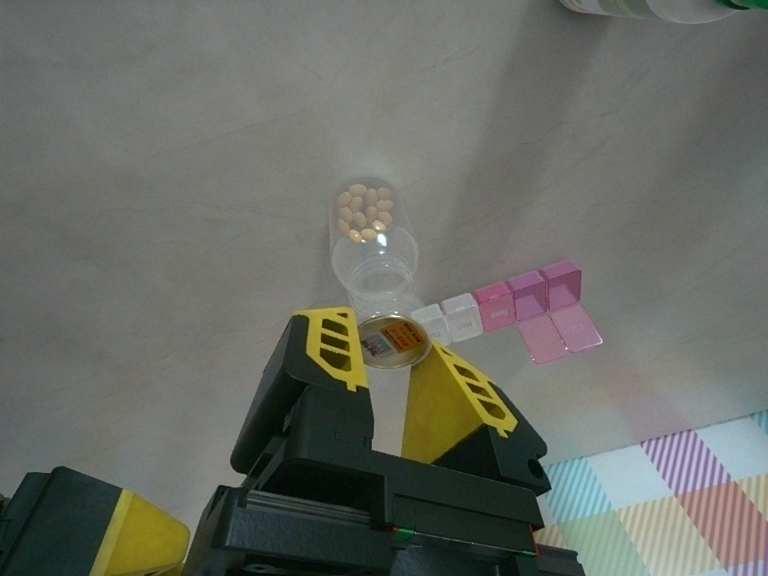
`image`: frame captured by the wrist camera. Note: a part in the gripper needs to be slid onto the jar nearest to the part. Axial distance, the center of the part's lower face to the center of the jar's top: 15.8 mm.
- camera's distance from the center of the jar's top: 18.2 cm
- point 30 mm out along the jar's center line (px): (392, 341)
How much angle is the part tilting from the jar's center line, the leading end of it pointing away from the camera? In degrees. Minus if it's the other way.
1.2
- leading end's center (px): (387, 320)
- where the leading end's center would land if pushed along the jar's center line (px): (383, 298)
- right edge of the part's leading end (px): (428, 315)
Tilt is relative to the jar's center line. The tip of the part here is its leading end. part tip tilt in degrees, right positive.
5.9
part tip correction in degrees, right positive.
-5.9
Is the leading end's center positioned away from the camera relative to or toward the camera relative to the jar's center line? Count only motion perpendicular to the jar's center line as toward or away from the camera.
away
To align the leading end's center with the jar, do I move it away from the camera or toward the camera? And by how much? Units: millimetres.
toward, 1.6 mm
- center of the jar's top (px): (383, 296)
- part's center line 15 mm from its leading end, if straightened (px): (392, 344)
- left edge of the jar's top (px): (350, 302)
